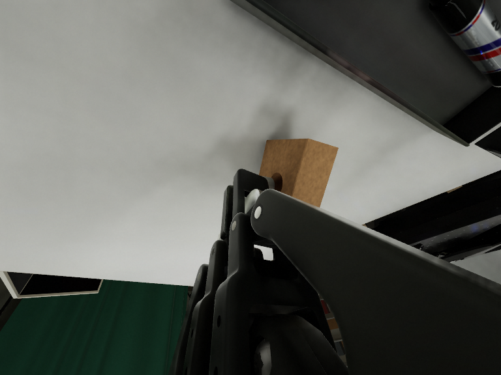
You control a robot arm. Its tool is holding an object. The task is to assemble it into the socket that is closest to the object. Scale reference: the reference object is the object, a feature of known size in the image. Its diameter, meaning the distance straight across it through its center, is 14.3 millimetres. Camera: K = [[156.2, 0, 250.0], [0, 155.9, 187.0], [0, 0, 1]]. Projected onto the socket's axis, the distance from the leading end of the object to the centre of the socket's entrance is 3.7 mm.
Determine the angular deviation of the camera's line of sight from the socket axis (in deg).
59°
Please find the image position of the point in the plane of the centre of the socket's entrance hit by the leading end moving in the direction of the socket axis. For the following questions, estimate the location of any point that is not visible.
(272, 186)
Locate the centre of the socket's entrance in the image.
(275, 185)
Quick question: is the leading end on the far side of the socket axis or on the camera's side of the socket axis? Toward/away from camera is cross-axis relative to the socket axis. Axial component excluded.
far side
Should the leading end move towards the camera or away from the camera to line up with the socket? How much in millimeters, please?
towards, 3 mm
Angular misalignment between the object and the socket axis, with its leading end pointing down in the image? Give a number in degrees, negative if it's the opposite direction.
0
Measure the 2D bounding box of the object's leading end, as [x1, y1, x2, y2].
[262, 177, 274, 195]
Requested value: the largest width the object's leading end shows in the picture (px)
18 px
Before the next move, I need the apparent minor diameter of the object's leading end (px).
12 px
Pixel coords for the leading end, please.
(268, 186)
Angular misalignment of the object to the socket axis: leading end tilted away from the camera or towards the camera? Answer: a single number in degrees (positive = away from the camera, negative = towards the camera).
+13
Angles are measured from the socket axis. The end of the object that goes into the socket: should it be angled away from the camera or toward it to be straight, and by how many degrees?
Toward the camera, 13°
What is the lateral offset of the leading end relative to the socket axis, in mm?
4 mm
